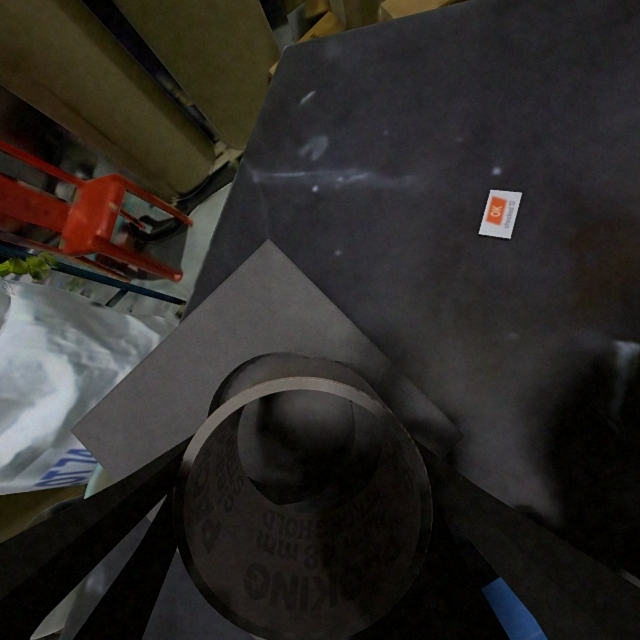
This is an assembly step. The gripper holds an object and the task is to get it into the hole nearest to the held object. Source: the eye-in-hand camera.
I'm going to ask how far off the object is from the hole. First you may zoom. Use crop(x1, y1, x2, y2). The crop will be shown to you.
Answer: crop(140, 290, 480, 630)
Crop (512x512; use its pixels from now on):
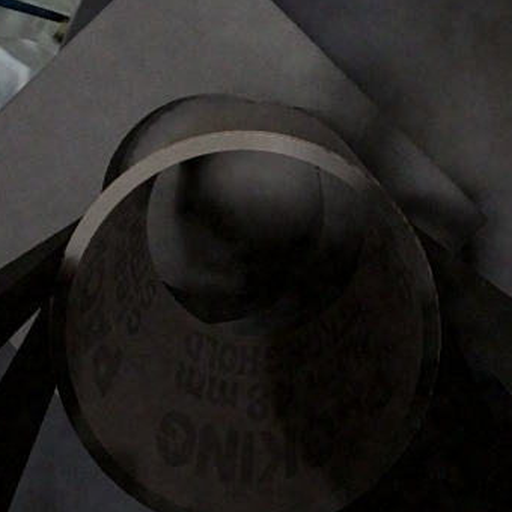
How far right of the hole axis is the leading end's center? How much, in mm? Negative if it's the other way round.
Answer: 17.1
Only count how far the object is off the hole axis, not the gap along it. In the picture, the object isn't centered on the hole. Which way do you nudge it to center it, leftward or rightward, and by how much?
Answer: Leftward, 17.1 mm
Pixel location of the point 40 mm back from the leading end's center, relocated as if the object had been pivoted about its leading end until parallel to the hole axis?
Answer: (245, 300)
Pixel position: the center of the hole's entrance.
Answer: (211, 206)
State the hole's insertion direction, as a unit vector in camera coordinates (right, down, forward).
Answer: [0.01, 0.05, 1.00]
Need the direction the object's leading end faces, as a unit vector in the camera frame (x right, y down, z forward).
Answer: [0.01, 0.04, 1.00]
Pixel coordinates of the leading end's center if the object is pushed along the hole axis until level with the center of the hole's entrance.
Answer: (257, 211)
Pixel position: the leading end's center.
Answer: (255, 223)
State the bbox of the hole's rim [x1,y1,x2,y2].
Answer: [100, 93, 324, 323]
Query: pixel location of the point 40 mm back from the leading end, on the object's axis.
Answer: (246, 303)
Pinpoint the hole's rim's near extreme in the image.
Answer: (243, 97)
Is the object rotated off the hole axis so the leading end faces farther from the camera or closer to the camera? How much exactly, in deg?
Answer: Closer, 1 degree
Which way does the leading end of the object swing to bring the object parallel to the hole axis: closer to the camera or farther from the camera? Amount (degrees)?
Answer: Farther, 1 degree
